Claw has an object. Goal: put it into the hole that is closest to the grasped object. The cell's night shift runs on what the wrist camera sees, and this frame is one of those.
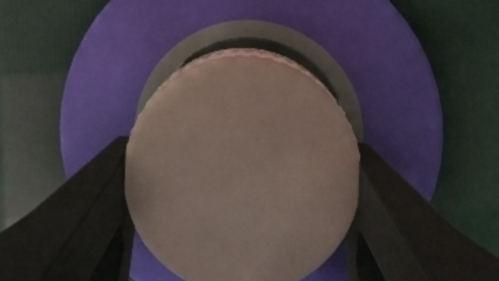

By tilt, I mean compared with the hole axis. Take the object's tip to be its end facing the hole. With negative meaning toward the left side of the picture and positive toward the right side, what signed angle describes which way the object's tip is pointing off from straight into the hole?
-4°
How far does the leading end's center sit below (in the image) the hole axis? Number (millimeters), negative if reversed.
0.2
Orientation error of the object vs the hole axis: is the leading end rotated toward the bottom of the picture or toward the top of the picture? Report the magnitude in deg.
4° down
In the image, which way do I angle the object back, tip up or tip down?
Tip up
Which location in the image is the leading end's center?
(242, 155)
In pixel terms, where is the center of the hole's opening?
(247, 134)
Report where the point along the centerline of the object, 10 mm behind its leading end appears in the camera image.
(242, 167)
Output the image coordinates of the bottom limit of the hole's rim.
(247, 230)
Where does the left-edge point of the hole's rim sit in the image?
(151, 133)
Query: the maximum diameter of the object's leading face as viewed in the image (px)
216
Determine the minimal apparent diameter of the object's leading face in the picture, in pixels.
213
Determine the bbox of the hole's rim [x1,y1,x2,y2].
[151, 37, 345, 230]
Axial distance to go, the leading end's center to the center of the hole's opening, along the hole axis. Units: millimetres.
Unclear from nearly end-on: about 11 to 26 mm. A side view would settle it.
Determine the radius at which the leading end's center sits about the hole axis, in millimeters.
0.2
